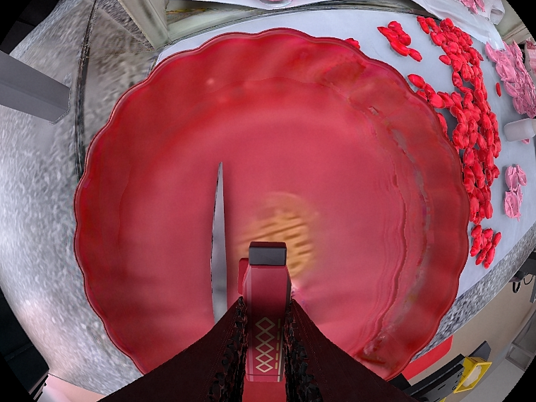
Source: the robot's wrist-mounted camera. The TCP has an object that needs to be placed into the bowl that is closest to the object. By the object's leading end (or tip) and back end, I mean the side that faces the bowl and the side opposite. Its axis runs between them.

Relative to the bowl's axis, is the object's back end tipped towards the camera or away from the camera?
away
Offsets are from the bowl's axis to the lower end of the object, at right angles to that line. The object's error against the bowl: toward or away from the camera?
Away
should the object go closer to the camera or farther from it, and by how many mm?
closer to the camera, 18.7 mm
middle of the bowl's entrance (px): [282, 273]
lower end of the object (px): [266, 320]
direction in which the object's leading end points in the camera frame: [0.00, -0.10, 1.00]
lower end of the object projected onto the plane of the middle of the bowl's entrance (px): [266, 309]
